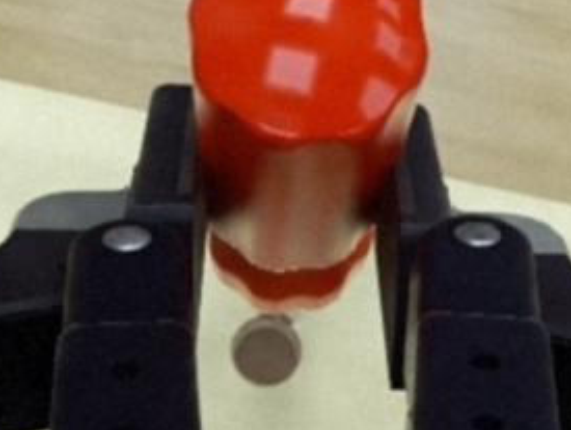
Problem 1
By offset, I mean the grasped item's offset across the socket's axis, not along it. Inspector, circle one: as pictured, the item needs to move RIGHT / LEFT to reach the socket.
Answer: Left

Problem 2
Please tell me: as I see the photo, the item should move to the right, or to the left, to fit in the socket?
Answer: To the left

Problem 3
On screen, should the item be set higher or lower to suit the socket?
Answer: lower

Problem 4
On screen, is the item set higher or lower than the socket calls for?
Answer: higher

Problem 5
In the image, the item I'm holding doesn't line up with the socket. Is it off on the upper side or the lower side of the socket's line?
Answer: upper
